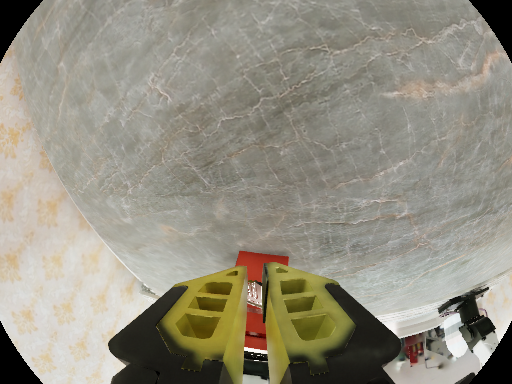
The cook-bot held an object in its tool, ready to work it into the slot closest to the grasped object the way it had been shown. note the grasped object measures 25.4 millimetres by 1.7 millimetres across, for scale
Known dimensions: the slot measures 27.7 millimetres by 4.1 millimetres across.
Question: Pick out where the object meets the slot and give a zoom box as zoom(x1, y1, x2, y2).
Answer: zoom(200, 230, 300, 330)
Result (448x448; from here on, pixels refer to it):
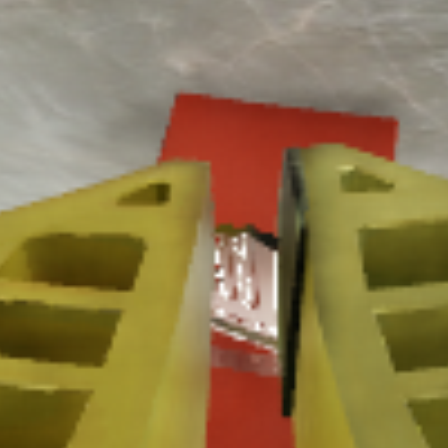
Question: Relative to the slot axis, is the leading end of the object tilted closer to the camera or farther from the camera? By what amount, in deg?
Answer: Farther, 5°
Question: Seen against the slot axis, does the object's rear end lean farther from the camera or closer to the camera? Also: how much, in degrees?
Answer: Closer, 5°
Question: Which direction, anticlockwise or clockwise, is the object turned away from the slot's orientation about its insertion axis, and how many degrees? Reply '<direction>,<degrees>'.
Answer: clockwise,12
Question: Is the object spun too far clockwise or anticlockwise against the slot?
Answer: clockwise
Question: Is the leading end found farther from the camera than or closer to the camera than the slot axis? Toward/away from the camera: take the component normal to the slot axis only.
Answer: Closer
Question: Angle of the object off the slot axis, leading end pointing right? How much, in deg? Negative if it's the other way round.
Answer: 0
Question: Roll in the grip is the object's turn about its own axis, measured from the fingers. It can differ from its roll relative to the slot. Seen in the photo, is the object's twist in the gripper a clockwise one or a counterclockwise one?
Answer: It's a clockwise twist.
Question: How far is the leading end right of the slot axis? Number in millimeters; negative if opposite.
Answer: +0.2
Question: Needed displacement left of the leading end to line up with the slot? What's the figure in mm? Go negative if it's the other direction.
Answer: +0.2
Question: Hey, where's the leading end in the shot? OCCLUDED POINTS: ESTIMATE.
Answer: (253, 338)
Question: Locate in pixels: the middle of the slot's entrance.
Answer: (254, 363)
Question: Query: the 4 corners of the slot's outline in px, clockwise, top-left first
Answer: (183, 341), (331, 363), (328, 383), (178, 360)
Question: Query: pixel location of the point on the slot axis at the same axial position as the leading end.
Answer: (251, 320)
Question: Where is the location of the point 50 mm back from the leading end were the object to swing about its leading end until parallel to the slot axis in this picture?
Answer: (244, 200)
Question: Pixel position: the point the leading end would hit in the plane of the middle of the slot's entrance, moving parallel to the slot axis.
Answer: (256, 379)
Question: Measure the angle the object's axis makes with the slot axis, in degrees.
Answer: 5°
